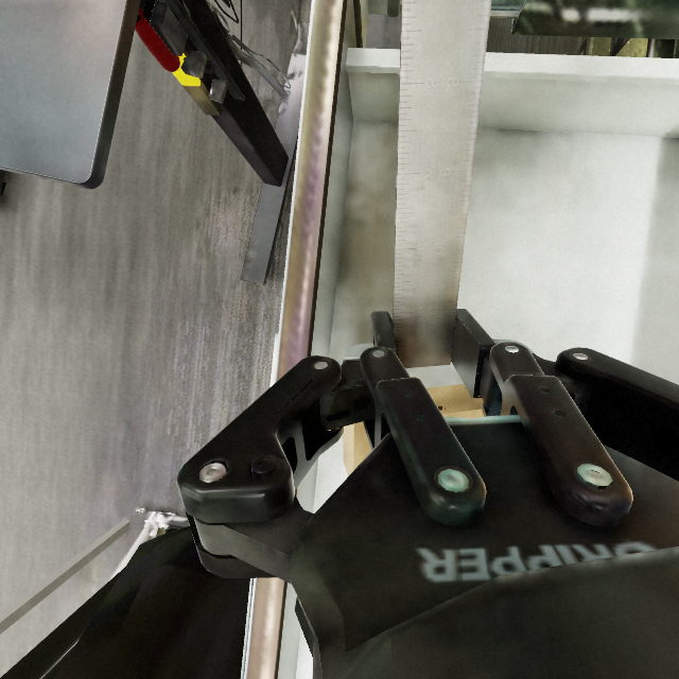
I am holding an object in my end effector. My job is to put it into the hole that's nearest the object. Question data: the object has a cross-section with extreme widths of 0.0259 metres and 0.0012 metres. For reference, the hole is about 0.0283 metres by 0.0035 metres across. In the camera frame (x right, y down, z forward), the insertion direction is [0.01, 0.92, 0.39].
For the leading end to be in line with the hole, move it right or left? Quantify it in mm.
0 mm

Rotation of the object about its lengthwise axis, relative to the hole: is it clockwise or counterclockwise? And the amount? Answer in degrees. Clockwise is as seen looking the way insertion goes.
6° clockwise

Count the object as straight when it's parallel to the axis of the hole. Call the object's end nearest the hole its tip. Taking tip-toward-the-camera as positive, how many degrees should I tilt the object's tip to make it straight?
5 degrees

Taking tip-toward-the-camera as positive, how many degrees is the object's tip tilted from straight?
-5 degrees

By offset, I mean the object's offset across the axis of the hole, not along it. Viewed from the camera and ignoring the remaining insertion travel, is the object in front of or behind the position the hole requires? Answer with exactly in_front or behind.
in_front

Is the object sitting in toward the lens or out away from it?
in

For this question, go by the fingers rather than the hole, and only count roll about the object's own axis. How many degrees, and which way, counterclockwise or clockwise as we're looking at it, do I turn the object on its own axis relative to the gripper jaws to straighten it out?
5 degrees clockwise

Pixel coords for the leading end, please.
(420, 366)

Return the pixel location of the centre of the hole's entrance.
(417, 411)

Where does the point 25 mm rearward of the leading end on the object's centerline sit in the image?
(424, 313)

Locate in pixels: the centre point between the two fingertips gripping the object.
(418, 330)

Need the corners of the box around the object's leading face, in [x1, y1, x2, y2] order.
[390, 363, 450, 369]

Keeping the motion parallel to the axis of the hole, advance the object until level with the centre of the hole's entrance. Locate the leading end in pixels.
(416, 423)

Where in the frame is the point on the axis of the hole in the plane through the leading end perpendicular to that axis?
(422, 356)
